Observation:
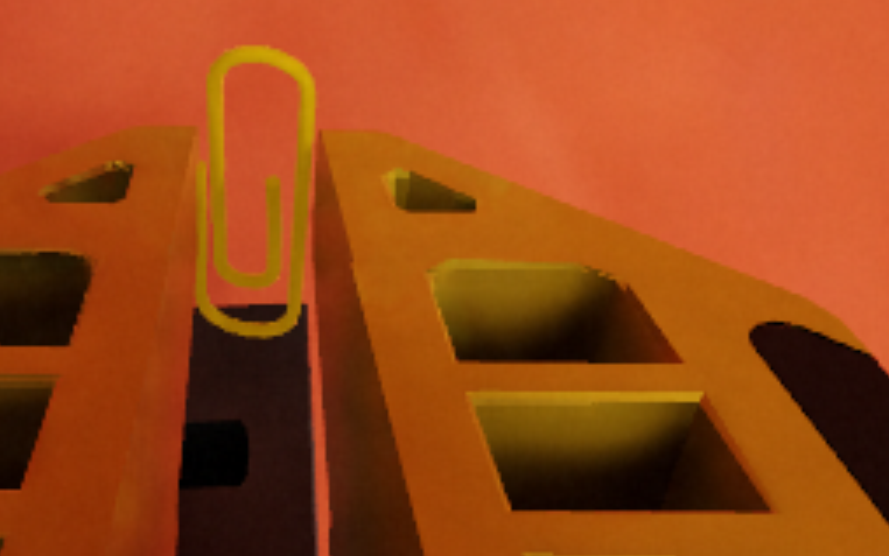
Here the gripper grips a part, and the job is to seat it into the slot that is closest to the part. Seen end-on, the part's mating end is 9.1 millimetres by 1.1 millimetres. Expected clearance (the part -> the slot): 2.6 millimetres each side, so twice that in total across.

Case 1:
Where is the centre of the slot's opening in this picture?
[172, 455]
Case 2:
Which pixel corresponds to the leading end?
[247, 333]
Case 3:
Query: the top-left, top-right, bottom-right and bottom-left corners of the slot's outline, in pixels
[97, 424], [249, 419], [249, 486], [91, 491]
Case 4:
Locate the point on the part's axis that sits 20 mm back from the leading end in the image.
[247, 185]
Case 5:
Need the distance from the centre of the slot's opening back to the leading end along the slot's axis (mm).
16
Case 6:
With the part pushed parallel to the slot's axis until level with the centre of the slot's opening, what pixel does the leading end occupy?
[256, 428]
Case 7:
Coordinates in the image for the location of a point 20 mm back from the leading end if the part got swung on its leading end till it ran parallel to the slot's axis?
[232, 183]
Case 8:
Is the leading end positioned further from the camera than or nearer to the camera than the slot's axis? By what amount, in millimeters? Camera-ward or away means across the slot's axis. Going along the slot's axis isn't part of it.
1 mm further
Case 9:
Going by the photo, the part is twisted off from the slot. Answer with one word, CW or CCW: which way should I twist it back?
CCW
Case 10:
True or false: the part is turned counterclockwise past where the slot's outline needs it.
False
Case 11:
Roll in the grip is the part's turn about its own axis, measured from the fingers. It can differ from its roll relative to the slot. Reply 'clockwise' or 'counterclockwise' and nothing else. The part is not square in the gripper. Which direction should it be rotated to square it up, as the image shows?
counterclockwise
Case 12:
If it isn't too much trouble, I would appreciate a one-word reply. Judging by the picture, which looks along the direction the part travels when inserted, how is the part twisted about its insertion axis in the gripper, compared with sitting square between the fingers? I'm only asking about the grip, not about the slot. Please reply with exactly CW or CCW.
CW
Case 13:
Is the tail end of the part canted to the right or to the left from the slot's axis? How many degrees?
3° right
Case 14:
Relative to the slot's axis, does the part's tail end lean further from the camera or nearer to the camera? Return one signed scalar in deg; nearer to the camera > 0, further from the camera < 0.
1
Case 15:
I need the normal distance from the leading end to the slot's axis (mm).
8
